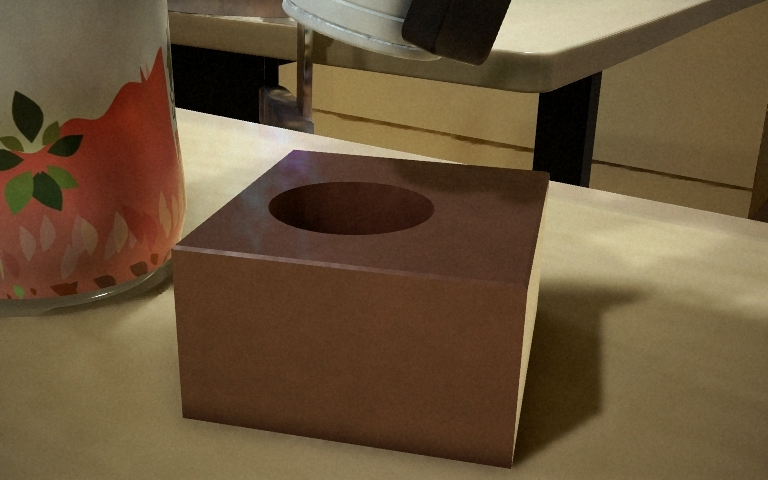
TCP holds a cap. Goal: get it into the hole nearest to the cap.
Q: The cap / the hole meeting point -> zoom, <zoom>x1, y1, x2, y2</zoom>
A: <zoom>180, 0, 520, 340</zoom>
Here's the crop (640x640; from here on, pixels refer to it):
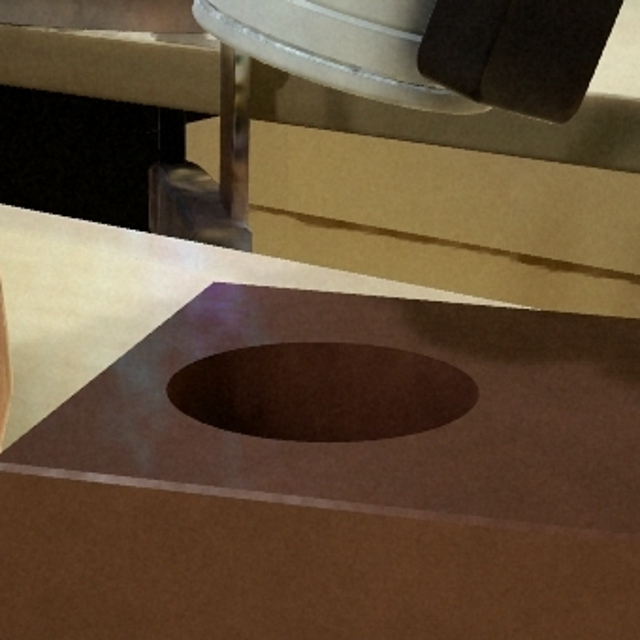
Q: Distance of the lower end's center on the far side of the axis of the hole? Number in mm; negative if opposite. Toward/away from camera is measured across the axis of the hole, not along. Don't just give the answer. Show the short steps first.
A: Lower end at (344, 59), hole at (323, 387)
Gap along the axis ≈ 33.0 mm
Pushed straight in, it lands at (340, 370)
Its miss has a component of 17.1 px further from the camera
Scale that way ≈ 3.05 px/mm
Offset = 17.1 / 3.05 = 5.6 mm
Final answer: 5.6
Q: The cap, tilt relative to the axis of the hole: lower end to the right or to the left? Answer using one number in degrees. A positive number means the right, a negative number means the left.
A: -15
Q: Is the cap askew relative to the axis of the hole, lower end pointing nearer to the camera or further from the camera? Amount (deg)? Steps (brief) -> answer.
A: If it were straight, the cap would be seen about 82° from end-on
It's seen about 79° from end-on
Its top leans 82 - 79 = 3° nearer to the camera, so its lower end points further from the camera
Final answer: 3 degrees further
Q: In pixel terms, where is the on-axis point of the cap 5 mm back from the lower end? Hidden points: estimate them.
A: (358, 11)
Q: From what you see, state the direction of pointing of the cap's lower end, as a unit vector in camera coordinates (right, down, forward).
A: [-0.29, 0.87, 0.40]
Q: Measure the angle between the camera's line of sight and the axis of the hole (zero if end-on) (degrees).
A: 71
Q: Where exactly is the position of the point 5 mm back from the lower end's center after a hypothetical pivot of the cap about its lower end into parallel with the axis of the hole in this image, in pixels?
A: (345, 8)
